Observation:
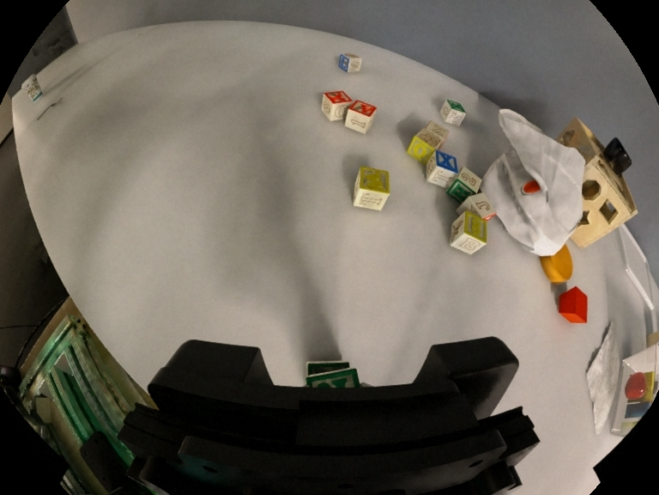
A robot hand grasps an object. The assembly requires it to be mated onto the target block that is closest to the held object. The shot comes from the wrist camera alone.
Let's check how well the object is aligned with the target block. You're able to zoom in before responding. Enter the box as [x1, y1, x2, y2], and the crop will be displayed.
[290, 340, 390, 440]
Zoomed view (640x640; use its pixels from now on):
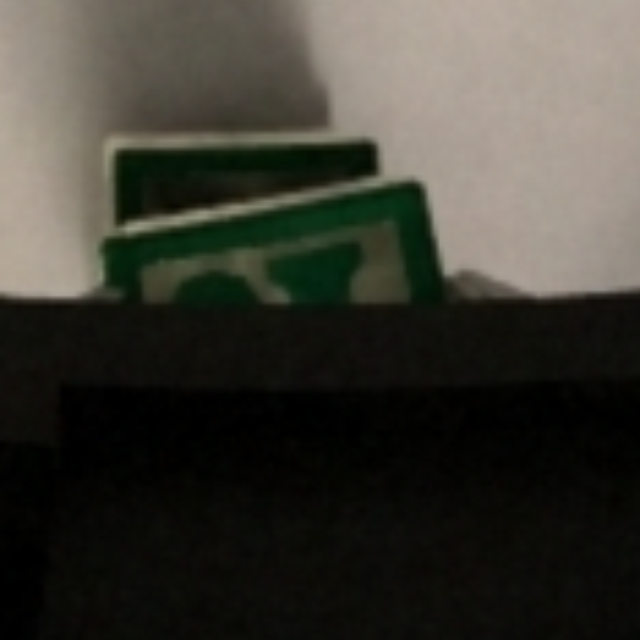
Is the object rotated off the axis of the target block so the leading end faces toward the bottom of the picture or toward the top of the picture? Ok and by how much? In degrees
Unclear from this view: somewhere between 3° up and 25° down. I'd look again from closer, or from another side.
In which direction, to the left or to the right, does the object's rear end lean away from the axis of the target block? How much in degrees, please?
Hard to tell from this view: somewhere between 25° left and 4° right. I'd look again from closer, or from another side.
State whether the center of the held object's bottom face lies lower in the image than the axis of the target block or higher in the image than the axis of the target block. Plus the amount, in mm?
5.8 mm lower
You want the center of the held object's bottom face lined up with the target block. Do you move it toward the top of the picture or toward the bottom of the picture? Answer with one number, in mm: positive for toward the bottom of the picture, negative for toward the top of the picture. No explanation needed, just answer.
-5.8
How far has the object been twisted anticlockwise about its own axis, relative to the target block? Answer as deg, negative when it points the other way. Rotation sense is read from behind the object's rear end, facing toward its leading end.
9
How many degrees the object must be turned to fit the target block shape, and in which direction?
9° clockwise
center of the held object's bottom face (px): (288,330)
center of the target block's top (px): (251,275)
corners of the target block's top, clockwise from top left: (110,146), (382,137), (392,395), (117,409)
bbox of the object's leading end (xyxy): [123, 171, 454, 483]
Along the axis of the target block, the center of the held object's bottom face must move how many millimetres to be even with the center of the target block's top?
Can't tell exactly from nearly end-on: probably 0 to 10 mm. A side view would settle it.
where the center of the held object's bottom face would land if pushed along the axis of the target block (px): (283,326)
